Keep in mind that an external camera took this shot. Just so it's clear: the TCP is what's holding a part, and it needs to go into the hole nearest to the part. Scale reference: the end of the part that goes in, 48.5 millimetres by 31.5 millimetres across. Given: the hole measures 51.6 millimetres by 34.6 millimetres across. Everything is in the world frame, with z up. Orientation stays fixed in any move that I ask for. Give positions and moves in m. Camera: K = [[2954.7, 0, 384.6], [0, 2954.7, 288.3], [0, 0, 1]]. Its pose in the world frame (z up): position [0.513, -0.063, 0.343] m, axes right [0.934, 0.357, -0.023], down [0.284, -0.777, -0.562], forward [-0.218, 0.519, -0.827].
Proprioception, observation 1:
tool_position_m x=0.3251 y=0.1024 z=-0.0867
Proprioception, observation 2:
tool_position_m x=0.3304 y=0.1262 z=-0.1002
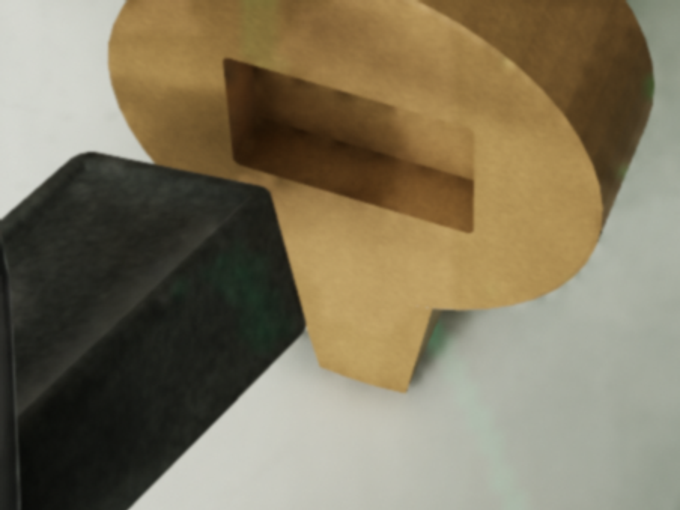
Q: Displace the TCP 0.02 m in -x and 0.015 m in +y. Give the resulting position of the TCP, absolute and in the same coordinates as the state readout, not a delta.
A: x=0.3104 y=0.1412 z=-0.1002
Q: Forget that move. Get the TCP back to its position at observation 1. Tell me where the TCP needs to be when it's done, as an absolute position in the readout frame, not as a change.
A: x=0.3251 y=0.1024 z=-0.0867
